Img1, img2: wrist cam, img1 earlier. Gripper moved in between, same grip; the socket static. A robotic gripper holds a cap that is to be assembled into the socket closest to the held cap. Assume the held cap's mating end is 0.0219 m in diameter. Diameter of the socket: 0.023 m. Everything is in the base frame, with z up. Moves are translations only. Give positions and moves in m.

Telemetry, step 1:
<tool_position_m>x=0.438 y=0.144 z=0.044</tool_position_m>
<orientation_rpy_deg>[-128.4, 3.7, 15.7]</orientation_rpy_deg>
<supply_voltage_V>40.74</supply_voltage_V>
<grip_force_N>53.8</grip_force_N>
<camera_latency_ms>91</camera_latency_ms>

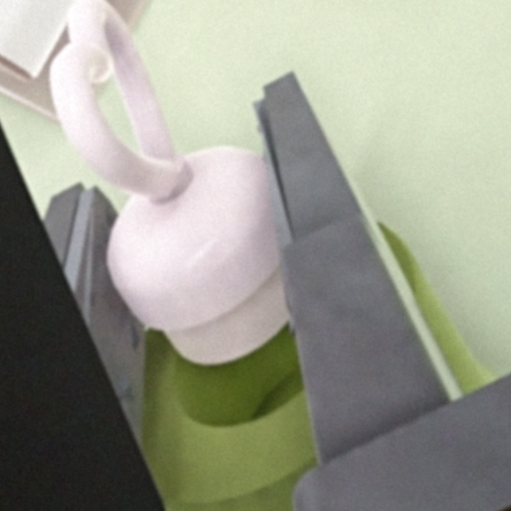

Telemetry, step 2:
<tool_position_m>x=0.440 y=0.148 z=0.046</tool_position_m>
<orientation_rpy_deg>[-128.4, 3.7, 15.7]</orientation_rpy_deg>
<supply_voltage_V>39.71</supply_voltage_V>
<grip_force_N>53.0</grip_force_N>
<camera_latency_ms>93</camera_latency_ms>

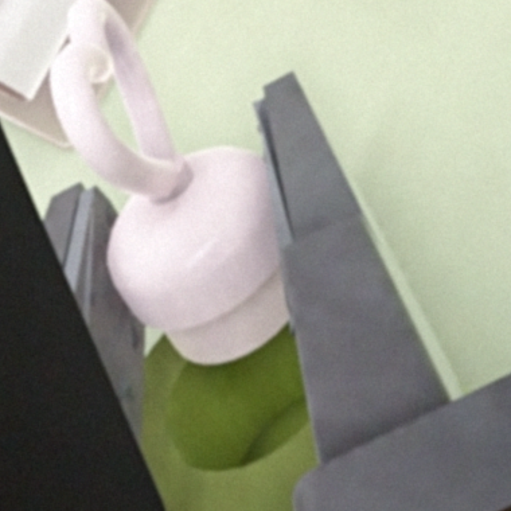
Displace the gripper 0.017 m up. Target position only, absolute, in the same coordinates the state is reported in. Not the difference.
x=0.440 y=0.148 z=0.063
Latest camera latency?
93 ms
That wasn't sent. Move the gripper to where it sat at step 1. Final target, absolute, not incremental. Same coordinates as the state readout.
x=0.438 y=0.144 z=0.044
